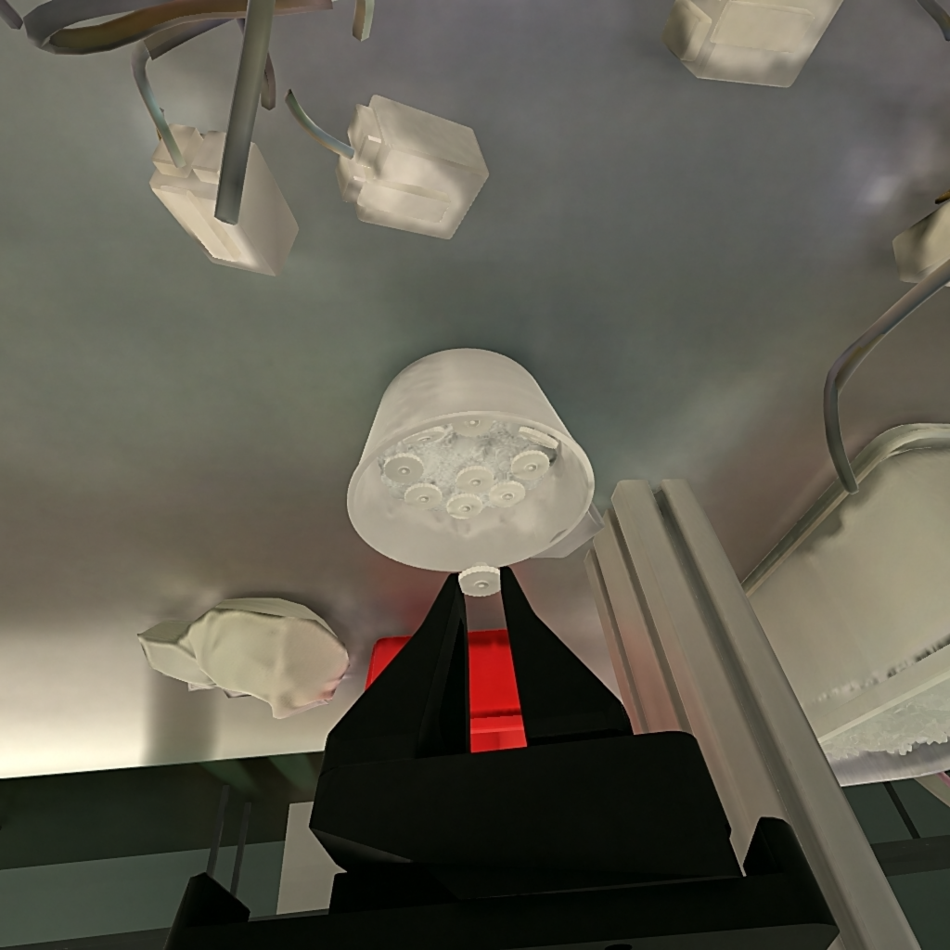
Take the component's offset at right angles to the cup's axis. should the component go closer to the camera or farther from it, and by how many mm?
farther from the camera, 4 mm

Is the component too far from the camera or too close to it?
Too close to the camera, by 4 mm.
